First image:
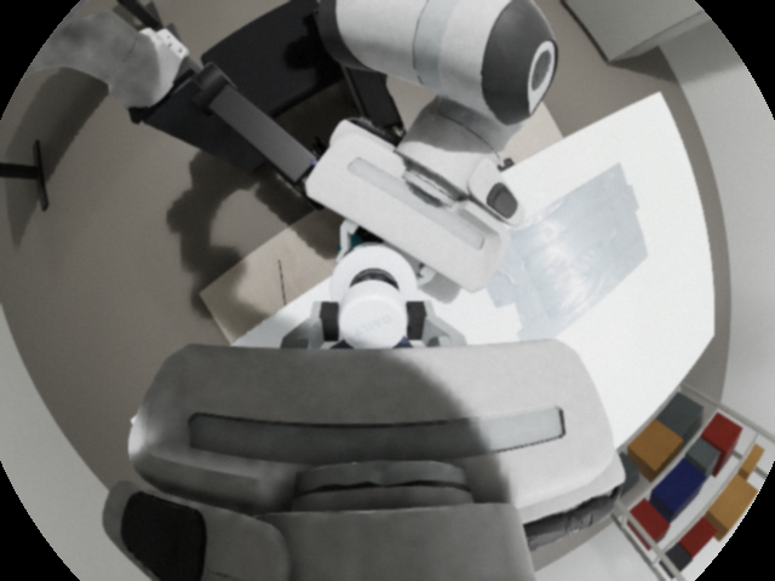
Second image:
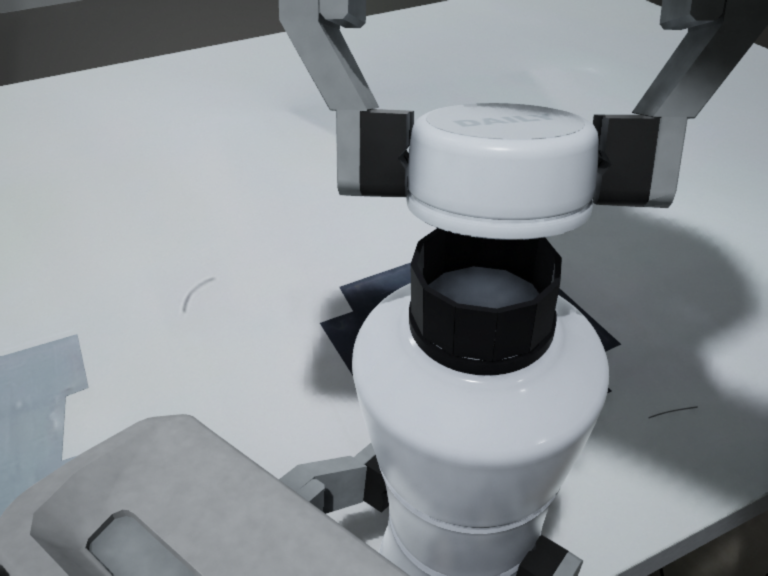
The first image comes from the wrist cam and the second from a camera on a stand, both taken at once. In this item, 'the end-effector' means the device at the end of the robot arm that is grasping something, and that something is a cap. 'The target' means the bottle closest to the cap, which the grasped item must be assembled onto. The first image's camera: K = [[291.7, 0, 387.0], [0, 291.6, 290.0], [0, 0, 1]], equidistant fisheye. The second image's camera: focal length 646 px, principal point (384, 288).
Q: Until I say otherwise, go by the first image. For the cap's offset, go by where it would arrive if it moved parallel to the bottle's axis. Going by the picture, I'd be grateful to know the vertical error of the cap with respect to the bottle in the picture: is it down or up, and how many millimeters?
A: Down, 5 mm
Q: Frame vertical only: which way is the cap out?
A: Toward the bottom
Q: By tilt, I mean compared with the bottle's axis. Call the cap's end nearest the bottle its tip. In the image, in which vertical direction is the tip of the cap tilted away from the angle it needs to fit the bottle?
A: Up
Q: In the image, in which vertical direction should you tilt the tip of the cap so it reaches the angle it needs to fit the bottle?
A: Down
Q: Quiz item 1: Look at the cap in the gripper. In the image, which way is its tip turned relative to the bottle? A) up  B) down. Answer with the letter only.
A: A
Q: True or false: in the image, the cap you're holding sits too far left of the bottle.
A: True
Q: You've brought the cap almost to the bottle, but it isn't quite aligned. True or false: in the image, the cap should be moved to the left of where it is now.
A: False
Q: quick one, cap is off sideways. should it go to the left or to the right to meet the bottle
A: to the right
